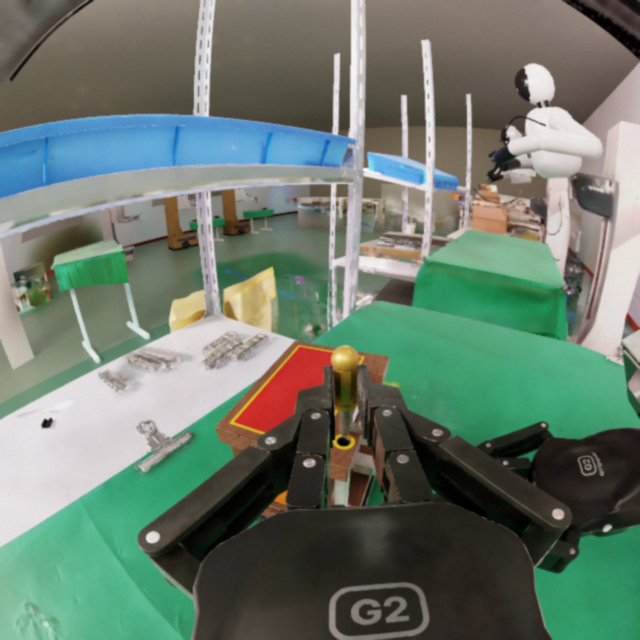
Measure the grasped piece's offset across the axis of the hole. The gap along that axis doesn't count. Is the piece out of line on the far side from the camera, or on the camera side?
On the far side from the camera, 4.2 mm.
